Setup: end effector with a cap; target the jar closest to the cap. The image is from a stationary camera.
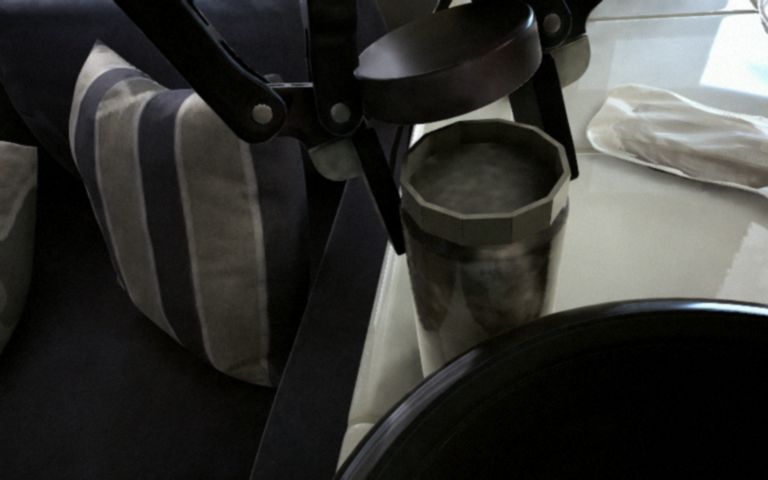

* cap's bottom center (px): (450, 79)
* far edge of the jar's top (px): (479, 118)
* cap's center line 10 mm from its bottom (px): (439, 40)
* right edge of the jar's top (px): (569, 159)
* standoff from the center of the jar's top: 10 mm
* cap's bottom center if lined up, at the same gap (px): (482, 127)
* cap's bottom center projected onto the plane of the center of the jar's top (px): (451, 113)

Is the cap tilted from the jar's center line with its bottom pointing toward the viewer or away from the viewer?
toward

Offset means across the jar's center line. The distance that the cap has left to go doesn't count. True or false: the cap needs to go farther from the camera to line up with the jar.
False

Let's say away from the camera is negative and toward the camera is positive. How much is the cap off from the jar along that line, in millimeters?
-23 mm

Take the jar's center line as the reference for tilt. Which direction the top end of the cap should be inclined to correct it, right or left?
It should be inclined to the right.
